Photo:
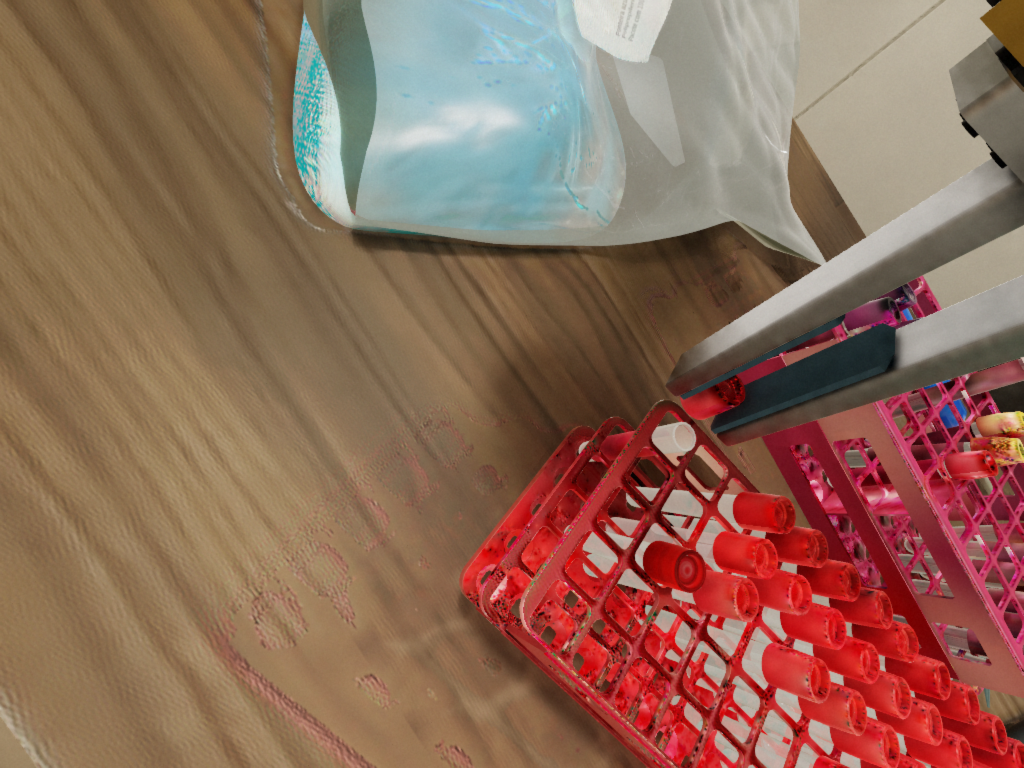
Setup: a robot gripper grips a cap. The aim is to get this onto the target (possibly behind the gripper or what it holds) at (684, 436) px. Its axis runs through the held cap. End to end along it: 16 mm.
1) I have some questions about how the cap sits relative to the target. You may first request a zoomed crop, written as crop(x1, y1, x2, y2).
crop(620, 330, 770, 480)
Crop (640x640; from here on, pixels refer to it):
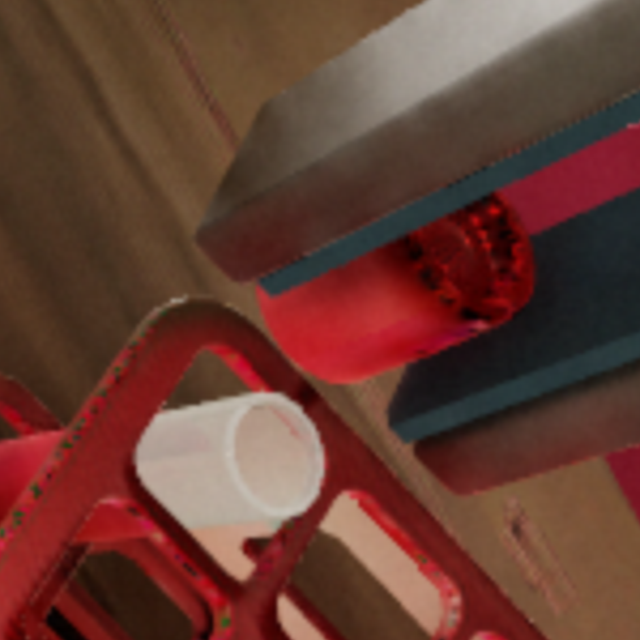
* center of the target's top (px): (276, 454)
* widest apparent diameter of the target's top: 130 px
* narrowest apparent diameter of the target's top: 97 px
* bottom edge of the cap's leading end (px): (349, 384)
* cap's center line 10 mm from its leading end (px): (410, 265)
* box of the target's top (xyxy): [225, 391, 325, 518]
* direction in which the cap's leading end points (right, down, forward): [-0.40, 0.35, 0.84]
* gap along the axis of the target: 8.0 mm
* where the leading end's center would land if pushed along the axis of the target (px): (252, 321)
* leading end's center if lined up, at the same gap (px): (344, 443)
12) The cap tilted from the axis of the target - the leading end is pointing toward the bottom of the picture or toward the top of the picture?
down
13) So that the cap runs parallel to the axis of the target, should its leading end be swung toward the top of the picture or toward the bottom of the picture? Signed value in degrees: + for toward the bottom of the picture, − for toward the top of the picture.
-8
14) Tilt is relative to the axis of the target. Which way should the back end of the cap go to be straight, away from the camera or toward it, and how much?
Toward the camera, 4 degrees.
